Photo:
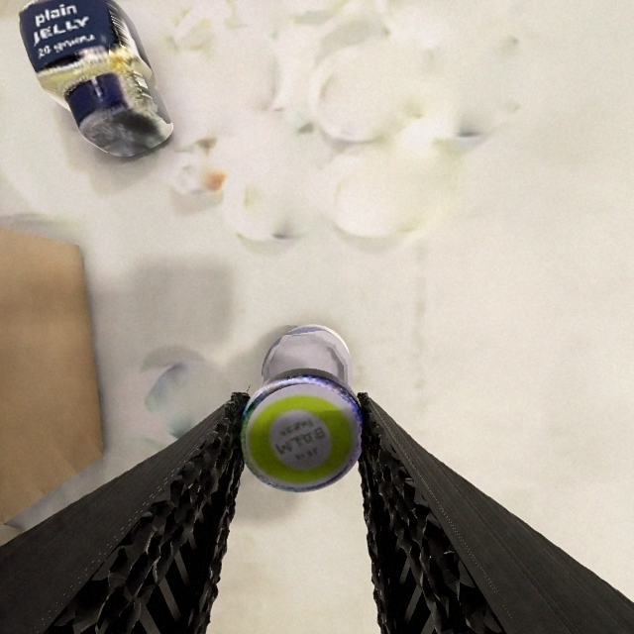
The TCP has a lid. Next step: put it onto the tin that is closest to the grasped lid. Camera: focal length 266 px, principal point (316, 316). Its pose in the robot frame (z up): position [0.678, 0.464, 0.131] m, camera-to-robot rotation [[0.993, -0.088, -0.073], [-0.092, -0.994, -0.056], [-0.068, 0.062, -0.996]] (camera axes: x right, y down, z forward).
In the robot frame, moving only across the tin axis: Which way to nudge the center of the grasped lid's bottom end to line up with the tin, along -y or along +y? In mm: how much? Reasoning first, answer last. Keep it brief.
Move right ≈ -4.4 mm, along [0.92, -0.38, 0.00]
Move farther from the camera ≈ -10.2 mm, along [-0.38, -0.92, 0.00]
y: -4.4 × -0.38 + -10.2 × -0.92 = 11.1 mm
So: 11.1 mm +y
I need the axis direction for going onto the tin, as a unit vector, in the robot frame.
[0.00, 0.00, -1.00]
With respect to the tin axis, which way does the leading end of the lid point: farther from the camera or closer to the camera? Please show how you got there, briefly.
If it were straight, the lid would be seen about 27° from end-on
It's seen about 32° from end-on
Its tail end leans 32 - 27 = 5° farther from the camera, so its leading end points closer to the camera
So: Closer
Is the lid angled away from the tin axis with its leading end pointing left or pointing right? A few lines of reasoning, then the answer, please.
Leading end at (302, 425)
10 mm back along its center line: (301, 444)
If it were straight, that would be at (298, 441)
The difference has a component of 3.8 px right
At about 3.32 px/mm, that's 3.8 / 3.32 = 1.1 mm
Its tail end leans asin(1.1 / 10) = 6° that way, so its leading end points left
So: Left
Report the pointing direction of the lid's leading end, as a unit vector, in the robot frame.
[-0.08, 0.12, -0.99]
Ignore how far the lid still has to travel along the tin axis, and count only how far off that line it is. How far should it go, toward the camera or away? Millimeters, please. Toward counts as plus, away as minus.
+10.2 mm
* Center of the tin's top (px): (304, 377)
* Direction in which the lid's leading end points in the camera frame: [-0.02, -0.17, 0.99]
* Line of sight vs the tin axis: 18 degrees
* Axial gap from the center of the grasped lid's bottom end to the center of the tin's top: 18.6 mm
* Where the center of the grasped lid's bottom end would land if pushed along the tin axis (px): (307, 404)
